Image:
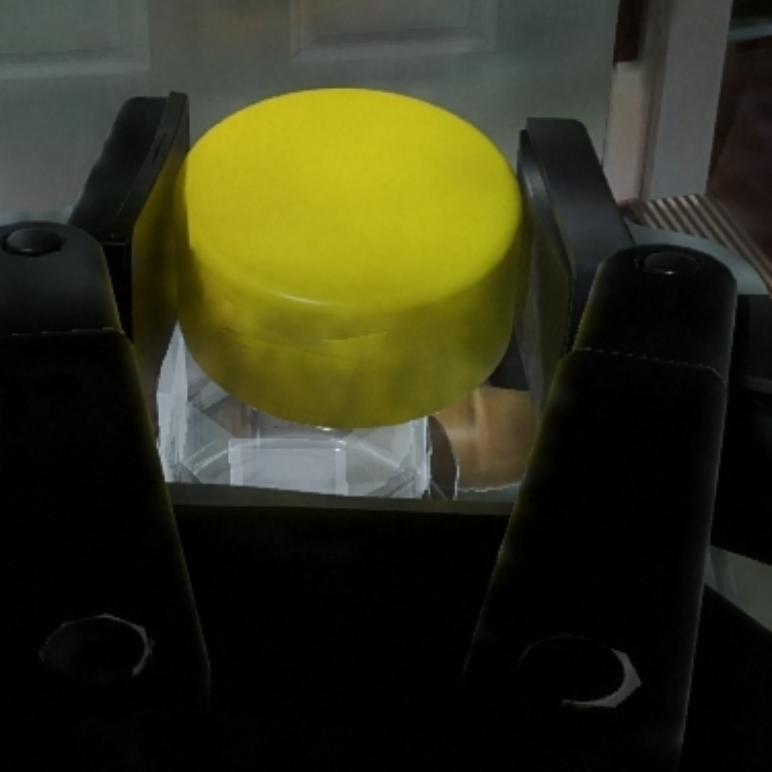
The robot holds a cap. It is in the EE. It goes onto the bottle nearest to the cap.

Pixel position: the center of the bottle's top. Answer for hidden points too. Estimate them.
(294, 358)
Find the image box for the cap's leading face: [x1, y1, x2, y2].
[178, 201, 512, 431]
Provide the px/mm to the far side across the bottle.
6.1
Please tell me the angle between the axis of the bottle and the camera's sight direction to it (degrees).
51 degrees
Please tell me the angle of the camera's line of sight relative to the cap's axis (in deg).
47 degrees
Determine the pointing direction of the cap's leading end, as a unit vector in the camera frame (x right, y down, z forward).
[-0.01, 0.78, 0.63]
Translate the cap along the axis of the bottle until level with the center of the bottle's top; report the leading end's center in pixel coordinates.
(345, 339)
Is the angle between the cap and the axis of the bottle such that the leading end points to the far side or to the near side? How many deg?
far side, 6 degrees
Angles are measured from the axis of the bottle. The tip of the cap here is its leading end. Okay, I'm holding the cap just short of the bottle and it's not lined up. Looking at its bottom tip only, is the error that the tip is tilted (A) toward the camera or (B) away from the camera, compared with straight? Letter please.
B
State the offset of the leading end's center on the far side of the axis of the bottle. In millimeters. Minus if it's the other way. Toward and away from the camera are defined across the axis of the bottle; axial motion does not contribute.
3.2
